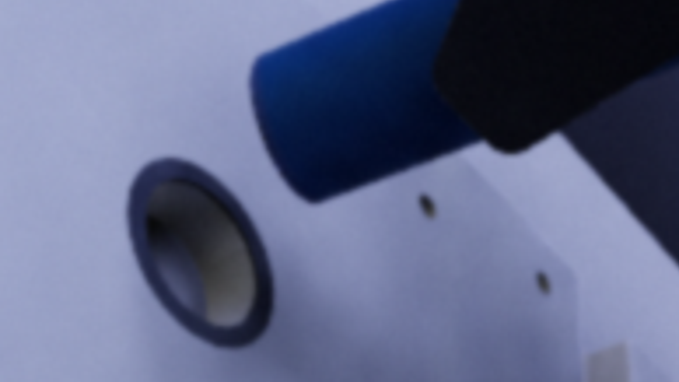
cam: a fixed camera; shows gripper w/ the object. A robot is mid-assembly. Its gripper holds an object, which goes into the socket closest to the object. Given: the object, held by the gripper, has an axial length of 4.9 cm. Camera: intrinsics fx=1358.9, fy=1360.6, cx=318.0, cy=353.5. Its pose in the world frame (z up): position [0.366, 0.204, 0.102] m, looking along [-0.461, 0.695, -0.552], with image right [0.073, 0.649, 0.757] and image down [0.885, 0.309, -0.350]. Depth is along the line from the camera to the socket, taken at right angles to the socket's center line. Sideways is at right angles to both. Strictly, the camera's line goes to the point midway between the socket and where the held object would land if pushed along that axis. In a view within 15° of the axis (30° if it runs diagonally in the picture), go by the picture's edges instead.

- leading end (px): [285, 131]
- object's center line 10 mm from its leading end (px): [374, 95]
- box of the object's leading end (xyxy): [247, 56, 321, 205]
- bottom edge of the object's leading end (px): [315, 204]
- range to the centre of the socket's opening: 14.7 cm
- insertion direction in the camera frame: [-0.76, 0.35, 0.55]
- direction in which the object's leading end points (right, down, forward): [-0.89, 0.30, 0.35]
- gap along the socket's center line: 14.6 mm
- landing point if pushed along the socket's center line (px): [185, 190]

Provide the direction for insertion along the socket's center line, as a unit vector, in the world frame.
[0.00, 0.00, -1.00]

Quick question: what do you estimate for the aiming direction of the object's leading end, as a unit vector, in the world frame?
[0.04, -0.24, -0.97]

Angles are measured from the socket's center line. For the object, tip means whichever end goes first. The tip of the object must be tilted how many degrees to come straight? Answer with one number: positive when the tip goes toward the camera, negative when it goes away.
-12°

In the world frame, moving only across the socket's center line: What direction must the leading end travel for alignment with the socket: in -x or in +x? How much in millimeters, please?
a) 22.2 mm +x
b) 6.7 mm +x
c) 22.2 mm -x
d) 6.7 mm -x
b

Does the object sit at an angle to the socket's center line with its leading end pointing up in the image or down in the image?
up

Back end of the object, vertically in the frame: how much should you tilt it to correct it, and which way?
8°, up

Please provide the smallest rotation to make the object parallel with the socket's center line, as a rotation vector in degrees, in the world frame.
[14, 2, 0]

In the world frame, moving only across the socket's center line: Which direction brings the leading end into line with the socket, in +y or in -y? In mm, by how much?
+y, 2.5 mm
